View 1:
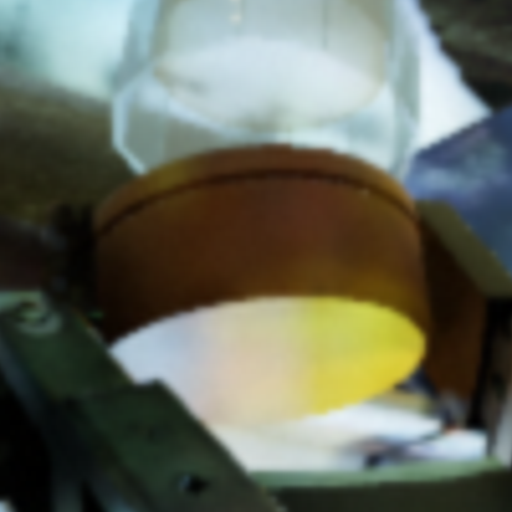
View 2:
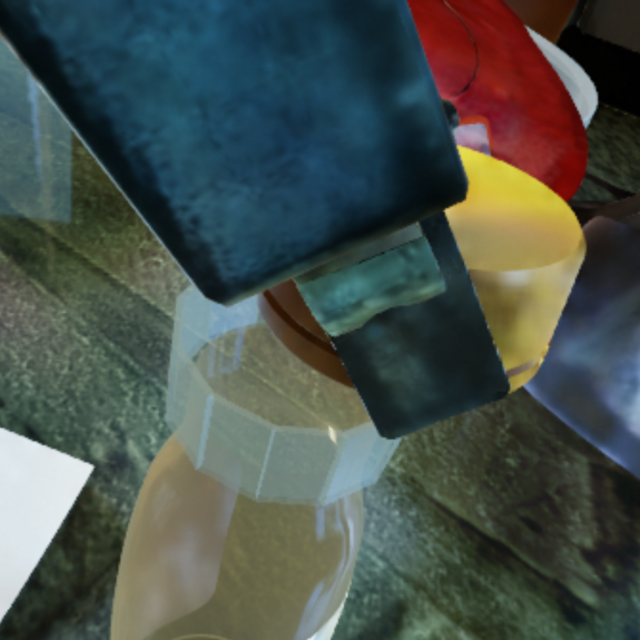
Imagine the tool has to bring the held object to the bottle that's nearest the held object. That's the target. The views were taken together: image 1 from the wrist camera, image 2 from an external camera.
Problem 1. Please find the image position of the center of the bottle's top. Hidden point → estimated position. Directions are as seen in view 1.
(264, 140)
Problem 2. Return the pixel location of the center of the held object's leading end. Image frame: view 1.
(250, 236)
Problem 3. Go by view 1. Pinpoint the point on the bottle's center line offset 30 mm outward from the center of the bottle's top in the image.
(248, 317)
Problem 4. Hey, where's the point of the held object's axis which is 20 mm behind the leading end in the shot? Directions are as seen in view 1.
(261, 349)
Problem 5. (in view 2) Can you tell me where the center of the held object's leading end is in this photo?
(398, 313)
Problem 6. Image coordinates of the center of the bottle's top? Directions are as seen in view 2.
(304, 335)
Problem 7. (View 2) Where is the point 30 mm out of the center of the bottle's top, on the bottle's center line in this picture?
(340, 198)
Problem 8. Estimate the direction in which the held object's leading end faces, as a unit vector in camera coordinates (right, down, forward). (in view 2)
[-0.17, 0.77, 0.62]
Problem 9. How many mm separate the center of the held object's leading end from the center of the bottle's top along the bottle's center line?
7.8 mm
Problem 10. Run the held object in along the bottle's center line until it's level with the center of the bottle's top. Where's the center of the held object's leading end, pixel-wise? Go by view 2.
(387, 344)
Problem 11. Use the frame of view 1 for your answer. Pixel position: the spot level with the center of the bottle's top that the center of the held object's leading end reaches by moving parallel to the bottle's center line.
(253, 196)
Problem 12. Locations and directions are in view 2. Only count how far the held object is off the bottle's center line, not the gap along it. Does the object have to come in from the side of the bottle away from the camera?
Yes
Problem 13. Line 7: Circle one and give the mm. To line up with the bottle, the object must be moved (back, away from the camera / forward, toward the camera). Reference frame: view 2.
Forward, toward the camera, 4.6 mm
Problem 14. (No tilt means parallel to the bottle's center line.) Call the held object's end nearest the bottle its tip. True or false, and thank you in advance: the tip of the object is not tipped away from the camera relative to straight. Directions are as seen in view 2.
True
